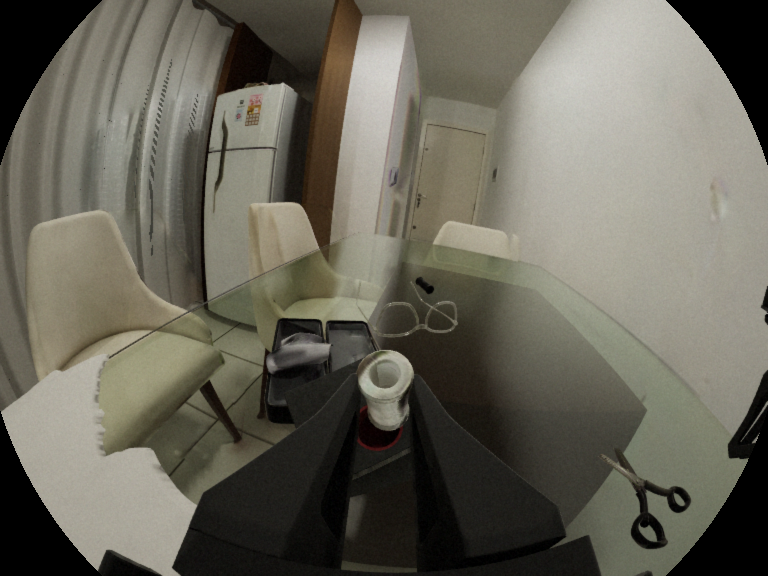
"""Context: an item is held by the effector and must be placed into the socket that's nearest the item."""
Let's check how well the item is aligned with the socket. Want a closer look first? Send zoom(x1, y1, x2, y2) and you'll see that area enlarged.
zoom(340, 330, 480, 470)
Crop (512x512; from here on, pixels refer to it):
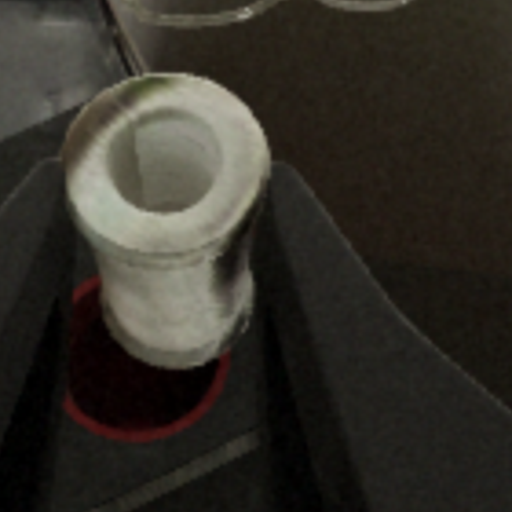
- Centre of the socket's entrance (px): x=136, y=352
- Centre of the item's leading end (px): x=177, y=298
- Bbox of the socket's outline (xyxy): [53, 275, 219, 431]
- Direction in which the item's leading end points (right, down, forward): [0.05, 0.66, 0.75]
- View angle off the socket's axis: 13 deg
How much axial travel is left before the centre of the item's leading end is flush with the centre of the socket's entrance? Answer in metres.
Unclear when looking along the axis: about 0.0130 to 0.0310 m. A look from the side would settle it.
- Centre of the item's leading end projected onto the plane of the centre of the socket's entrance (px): x=183, y=335
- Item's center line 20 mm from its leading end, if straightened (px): x=171, y=257
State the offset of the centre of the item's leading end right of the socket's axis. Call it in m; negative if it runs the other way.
0.0077
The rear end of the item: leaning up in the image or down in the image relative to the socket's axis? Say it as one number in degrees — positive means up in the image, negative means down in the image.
1
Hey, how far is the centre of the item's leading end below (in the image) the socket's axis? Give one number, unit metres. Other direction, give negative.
-0.0028
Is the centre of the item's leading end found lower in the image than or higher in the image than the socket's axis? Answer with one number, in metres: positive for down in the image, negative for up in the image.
-0.0028
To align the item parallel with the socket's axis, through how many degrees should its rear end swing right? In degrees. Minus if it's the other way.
0
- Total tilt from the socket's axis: 1 deg
